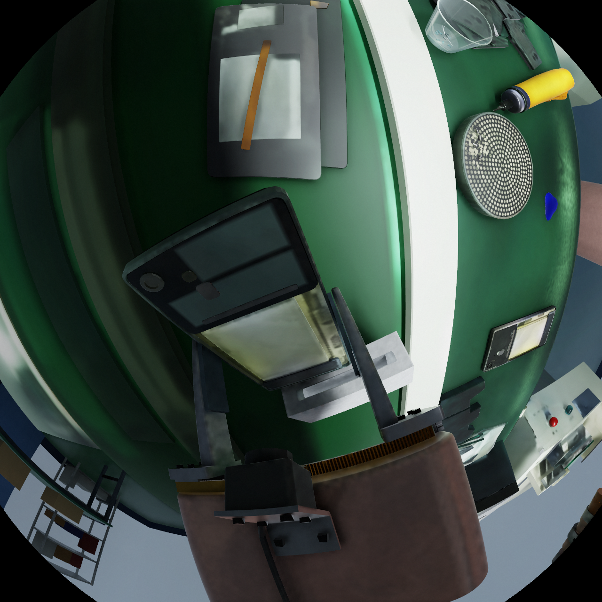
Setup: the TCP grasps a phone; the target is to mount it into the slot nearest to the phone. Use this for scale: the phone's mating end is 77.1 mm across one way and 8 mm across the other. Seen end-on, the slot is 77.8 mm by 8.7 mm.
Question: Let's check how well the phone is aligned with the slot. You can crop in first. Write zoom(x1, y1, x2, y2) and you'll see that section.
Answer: zoom(0, 140, 370, 510)
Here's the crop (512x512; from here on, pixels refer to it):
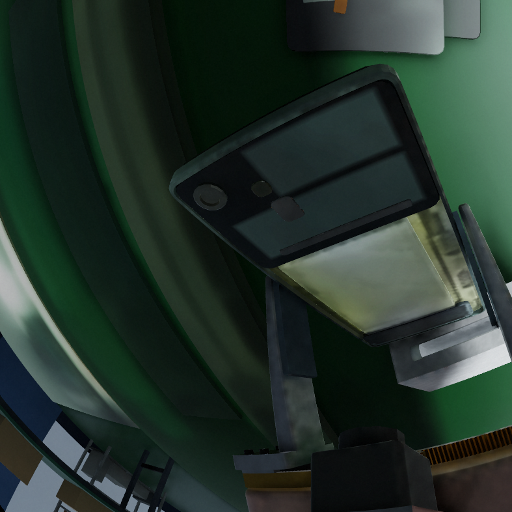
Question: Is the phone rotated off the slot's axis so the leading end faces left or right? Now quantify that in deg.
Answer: left, 5°
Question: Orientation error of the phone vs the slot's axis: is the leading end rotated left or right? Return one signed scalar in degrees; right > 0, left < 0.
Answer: -5
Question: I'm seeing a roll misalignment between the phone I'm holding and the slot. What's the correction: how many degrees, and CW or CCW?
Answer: 2° CCW
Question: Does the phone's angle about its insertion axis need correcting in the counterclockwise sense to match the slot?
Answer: Yes.
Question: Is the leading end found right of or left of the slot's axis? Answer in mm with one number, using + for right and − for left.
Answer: -31
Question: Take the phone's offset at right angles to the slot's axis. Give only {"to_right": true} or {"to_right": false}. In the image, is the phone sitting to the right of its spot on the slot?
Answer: {"to_right": false}
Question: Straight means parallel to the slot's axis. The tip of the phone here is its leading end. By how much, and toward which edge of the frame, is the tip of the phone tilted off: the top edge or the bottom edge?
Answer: 2° toward the bottom edge
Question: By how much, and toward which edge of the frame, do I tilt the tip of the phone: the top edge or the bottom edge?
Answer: 2° toward the top edge
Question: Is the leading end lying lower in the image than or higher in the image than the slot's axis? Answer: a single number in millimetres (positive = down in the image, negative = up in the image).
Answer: -5
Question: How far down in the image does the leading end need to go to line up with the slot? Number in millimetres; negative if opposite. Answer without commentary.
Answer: 5
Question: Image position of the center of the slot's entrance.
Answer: (477, 328)
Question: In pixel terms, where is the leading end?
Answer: (427, 325)
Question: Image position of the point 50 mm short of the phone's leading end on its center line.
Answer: (400, 295)
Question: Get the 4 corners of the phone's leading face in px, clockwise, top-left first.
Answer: (372, 336), (481, 300), (485, 312), (374, 348)
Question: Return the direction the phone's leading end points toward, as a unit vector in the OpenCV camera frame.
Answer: [0.30, 0.56, 0.78]
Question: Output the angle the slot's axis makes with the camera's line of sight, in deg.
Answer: 20°
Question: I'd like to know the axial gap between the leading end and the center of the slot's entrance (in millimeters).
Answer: 4 mm
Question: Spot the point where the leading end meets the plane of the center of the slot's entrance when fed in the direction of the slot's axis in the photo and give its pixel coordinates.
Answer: (429, 327)
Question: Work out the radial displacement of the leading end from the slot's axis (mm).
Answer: 31 mm
